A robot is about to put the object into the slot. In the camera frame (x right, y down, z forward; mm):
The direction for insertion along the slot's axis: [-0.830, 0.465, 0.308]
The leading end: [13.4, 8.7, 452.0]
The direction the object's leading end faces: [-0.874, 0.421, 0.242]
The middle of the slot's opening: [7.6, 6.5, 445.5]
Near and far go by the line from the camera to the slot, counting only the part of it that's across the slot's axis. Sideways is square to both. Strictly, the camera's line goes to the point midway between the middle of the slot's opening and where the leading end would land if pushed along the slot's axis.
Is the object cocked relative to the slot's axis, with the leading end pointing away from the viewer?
No

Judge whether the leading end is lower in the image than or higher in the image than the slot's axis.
Lower

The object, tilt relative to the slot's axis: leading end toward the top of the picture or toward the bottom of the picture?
Up

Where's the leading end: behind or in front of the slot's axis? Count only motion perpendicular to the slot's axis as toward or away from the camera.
Behind
